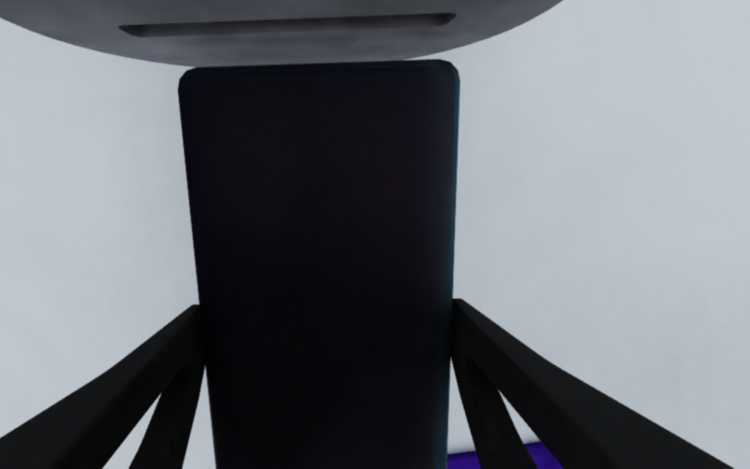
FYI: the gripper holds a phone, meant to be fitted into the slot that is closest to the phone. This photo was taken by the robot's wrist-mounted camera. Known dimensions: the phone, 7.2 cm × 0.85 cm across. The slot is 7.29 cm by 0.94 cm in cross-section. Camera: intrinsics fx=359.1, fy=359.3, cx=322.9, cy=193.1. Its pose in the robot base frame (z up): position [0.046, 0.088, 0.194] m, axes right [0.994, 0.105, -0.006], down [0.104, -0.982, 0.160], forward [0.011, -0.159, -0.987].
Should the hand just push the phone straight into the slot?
No. Move the phone 7 mm left and 11 mm towards the camera. Then push it straight in.
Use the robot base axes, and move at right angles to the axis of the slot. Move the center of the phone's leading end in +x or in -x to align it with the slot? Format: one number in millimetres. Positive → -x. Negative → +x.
6
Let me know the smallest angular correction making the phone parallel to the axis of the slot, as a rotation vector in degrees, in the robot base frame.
[-1, 0, 0]
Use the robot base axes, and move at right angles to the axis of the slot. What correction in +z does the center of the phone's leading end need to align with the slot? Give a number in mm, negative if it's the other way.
12
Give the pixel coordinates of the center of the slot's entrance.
(287, 25)
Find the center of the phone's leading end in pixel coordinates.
(318, 64)
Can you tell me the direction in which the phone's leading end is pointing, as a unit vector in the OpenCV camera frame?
[-0.03, -0.98, -0.18]
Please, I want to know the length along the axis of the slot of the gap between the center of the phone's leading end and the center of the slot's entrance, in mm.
6 mm
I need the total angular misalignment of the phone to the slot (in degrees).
1°
